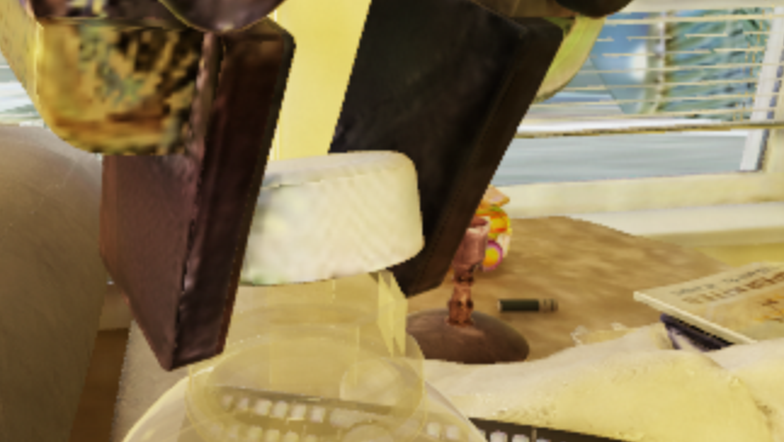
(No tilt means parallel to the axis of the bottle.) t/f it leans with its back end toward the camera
false

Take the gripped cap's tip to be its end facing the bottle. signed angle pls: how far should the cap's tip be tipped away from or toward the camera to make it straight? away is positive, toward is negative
+9°

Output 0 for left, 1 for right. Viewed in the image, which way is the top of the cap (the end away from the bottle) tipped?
0

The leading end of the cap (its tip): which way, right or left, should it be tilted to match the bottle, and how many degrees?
Left, 6°

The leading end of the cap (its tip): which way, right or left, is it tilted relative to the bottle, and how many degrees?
Right, 6°

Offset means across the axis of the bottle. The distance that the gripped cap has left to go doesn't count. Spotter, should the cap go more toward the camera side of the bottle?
Yes

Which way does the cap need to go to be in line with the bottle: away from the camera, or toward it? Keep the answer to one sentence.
It needs to go toward the camera.

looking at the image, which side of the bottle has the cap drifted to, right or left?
left

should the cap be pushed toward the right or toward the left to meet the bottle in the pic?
toward the right
